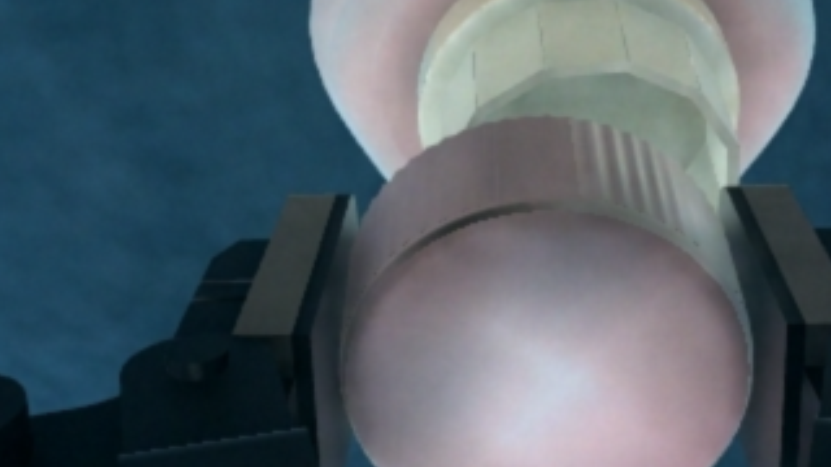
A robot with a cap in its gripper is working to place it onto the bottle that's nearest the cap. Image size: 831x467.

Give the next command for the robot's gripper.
Tilt the cap's rear end 6° away from the viewer, pivoting on its leading end. Move the cap 7 mm to the right. Then guide it straight on.
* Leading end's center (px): (539, 285)
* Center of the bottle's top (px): (591, 190)
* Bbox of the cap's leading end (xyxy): [347, 113, 730, 436]
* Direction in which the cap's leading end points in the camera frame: [-0.02, -0.48, 0.88]
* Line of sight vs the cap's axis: 33°
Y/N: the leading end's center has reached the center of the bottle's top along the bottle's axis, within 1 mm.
No
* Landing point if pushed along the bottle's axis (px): (530, 200)
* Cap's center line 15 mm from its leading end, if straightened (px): (549, 382)
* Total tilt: 7°
